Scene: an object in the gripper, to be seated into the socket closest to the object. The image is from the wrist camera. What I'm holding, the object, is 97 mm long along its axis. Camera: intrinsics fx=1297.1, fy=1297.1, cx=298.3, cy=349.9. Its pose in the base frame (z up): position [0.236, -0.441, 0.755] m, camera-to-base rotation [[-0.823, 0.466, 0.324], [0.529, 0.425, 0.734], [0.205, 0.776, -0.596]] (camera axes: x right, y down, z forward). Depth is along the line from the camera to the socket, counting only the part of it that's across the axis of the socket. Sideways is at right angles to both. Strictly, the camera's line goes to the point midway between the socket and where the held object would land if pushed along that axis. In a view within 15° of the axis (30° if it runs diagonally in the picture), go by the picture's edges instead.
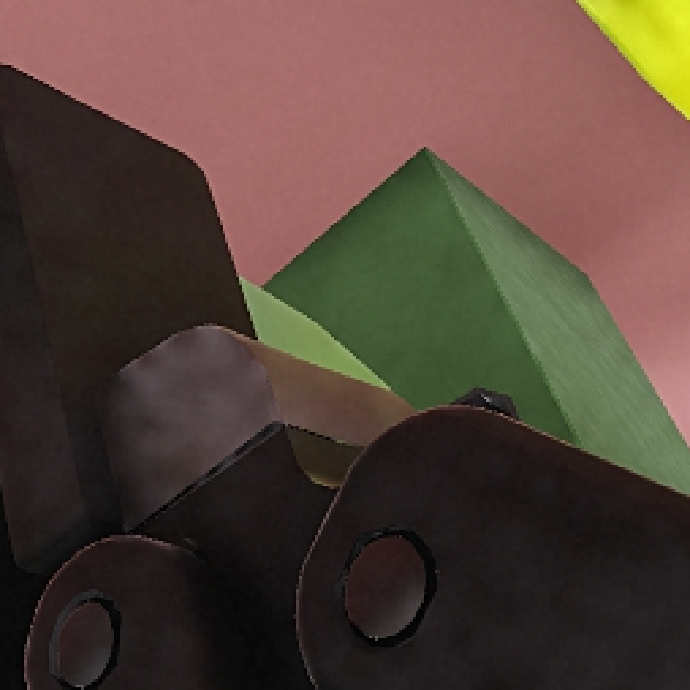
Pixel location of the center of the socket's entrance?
(473, 440)
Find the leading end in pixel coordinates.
(388, 393)
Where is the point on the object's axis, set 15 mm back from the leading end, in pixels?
(300, 357)
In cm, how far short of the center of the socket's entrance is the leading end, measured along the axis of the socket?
1.85 cm
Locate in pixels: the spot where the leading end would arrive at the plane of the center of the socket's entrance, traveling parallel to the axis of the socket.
(483, 445)
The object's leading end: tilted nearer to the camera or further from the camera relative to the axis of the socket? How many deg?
5° further
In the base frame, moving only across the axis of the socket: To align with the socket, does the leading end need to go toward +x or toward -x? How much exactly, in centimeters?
0.11 cm +x
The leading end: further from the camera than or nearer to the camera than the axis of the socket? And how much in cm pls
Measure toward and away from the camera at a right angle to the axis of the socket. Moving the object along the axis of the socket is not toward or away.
0.17 cm nearer
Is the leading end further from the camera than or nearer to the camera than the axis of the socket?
Nearer
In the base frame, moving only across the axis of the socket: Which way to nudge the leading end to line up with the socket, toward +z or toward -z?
-z
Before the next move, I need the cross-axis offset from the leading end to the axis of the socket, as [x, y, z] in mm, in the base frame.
[1.1, 0.2, -1.3]
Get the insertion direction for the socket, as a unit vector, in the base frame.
[-0.15, 0.99, 0.00]
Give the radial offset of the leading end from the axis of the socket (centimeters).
0.17
